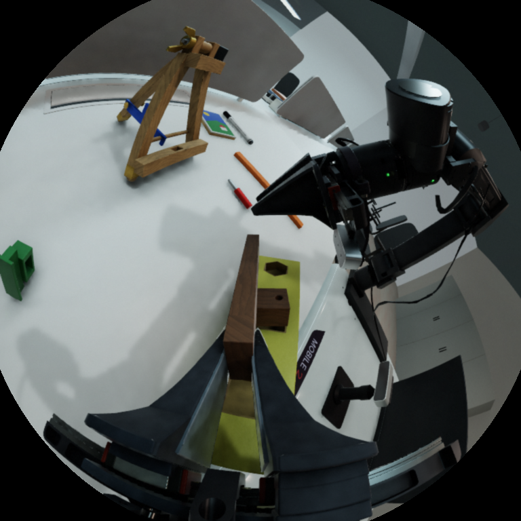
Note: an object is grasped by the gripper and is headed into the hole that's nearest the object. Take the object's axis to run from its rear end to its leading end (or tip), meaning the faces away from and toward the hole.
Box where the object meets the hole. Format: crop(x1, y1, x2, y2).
crop(210, 250, 320, 360)
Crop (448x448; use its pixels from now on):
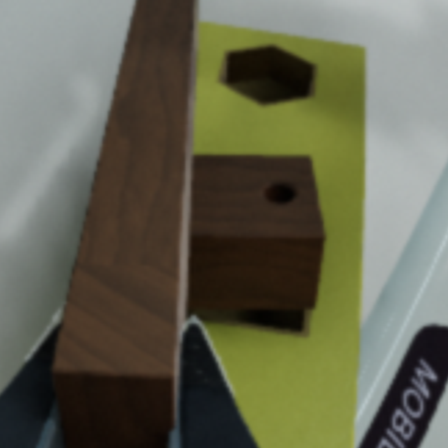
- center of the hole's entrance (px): (231, 266)
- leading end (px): (236, 265)
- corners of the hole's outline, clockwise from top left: (169, 206), (313, 229), (302, 332), (140, 304)
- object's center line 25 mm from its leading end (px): (240, 171)
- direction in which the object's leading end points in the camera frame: [-0.01, 0.90, 0.43]
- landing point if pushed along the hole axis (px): (233, 282)
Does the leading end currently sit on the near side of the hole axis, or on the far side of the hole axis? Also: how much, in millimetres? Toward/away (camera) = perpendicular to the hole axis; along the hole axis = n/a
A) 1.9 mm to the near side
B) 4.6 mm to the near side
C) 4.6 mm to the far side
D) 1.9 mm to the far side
B
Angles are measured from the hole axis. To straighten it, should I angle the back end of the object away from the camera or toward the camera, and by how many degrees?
Toward the camera, 7.5 degrees
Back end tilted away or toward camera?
away
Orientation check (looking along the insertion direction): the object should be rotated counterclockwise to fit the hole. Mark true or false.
False
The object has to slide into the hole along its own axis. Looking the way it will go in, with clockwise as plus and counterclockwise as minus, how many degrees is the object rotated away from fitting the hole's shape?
-8.7°
